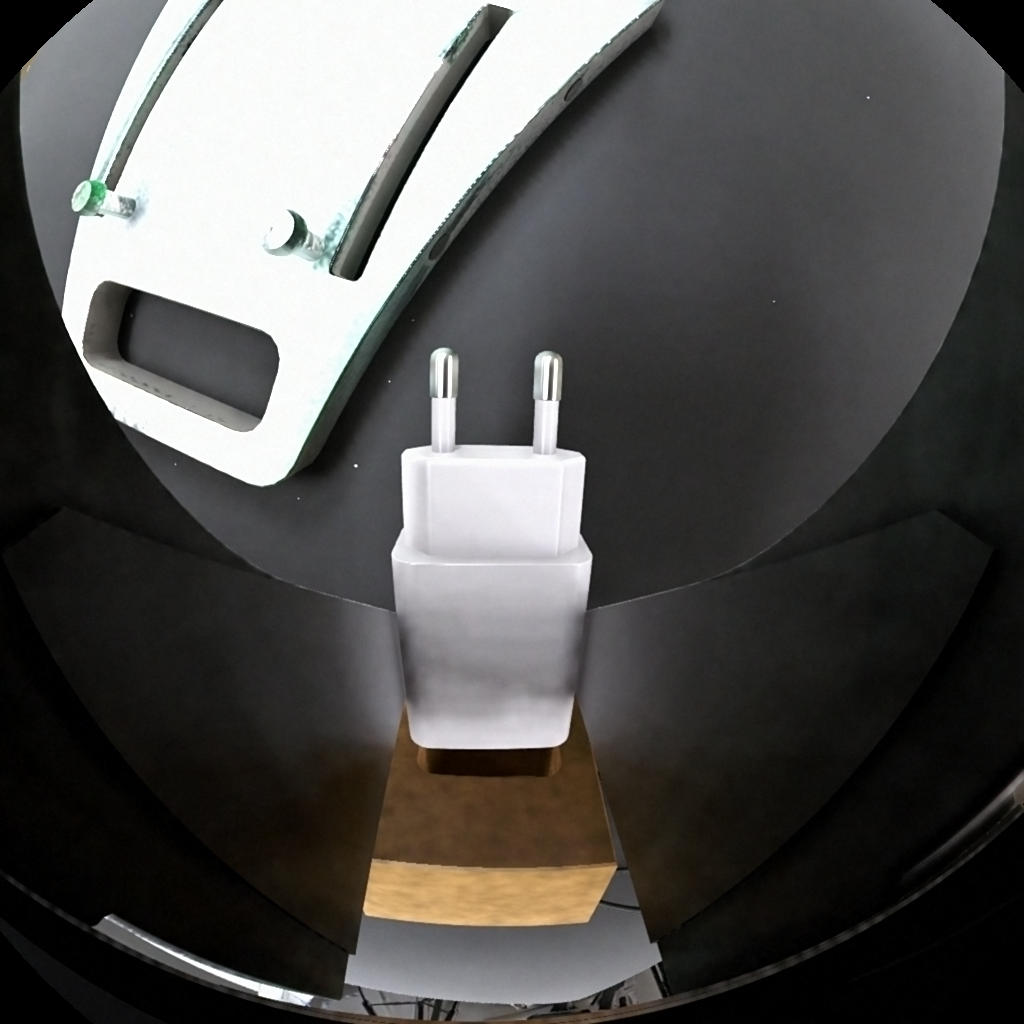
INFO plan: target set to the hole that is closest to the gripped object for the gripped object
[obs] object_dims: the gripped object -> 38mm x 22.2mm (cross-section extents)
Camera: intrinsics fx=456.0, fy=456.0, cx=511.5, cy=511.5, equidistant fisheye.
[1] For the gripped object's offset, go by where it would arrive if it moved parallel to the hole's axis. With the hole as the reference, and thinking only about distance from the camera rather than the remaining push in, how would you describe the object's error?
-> Closer to the camera than the target
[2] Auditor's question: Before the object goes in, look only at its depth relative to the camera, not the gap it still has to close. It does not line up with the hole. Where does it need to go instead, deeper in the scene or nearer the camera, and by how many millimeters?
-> Deeper in the scene, 6 mm
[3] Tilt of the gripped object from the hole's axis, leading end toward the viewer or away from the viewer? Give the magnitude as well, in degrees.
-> toward, 1 degree
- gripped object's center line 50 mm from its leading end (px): [492, 529]
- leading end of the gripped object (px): [489, 717]
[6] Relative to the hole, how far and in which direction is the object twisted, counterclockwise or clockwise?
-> It's twisted 2° counterclockwise.
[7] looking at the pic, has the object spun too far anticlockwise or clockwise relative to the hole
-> anticlockwise
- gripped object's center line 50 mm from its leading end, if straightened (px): [495, 530]
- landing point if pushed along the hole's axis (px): [487, 761]
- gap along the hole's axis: 18 mm
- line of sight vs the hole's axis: 42 degrees
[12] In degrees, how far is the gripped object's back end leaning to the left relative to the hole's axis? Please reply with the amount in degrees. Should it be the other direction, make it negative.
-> 1
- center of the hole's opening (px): [489, 744]
